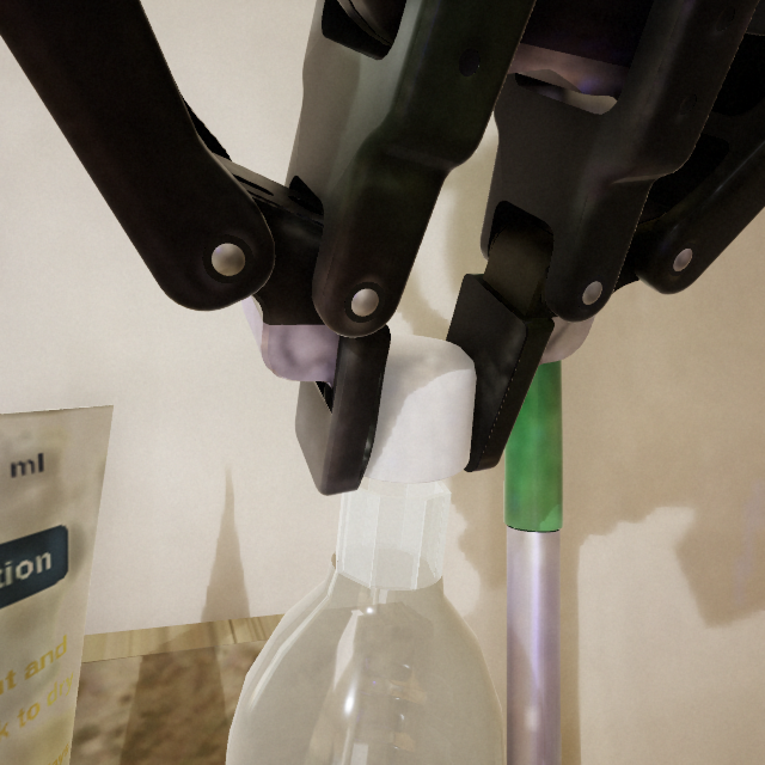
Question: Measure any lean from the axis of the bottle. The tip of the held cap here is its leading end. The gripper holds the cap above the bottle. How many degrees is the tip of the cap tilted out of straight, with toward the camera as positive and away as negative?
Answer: -13°
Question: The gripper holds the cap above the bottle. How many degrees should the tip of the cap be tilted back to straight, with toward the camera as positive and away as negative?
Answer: +13°
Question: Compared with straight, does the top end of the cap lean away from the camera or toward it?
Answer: toward
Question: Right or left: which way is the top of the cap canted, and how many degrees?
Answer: Left, 2 degrees
